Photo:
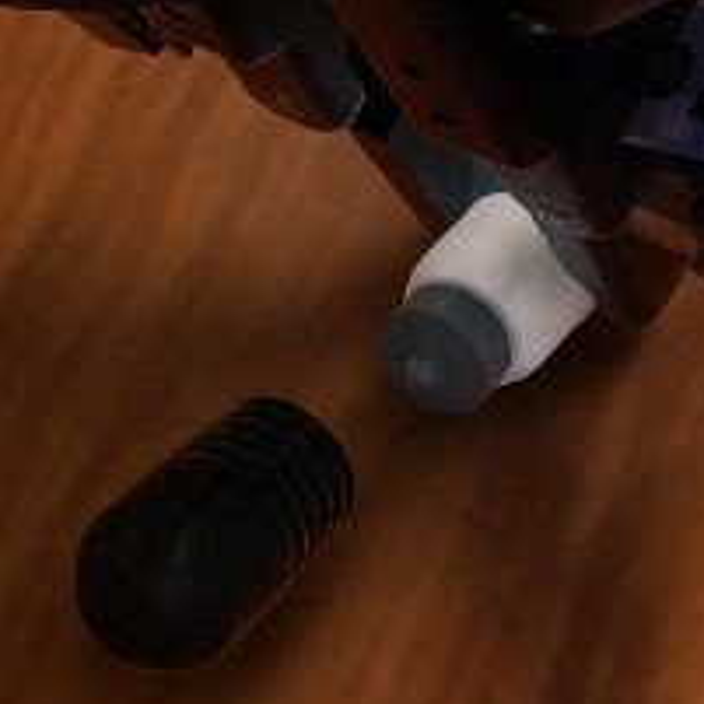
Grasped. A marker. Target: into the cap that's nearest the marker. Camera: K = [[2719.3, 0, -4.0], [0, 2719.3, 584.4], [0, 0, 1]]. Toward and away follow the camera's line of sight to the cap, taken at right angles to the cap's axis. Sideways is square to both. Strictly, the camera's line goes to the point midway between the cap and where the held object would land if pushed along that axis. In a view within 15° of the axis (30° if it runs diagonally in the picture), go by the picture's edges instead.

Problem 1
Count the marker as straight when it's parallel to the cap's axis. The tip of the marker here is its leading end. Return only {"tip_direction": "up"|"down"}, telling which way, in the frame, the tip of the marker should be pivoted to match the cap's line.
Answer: {"tip_direction": "up"}
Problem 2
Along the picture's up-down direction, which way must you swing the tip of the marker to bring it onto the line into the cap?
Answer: Upward
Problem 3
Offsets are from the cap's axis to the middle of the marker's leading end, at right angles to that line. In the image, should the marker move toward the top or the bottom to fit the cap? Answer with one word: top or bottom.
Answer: top
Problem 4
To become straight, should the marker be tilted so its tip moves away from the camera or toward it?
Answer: It should be tilted so its tip moves toward the camera.
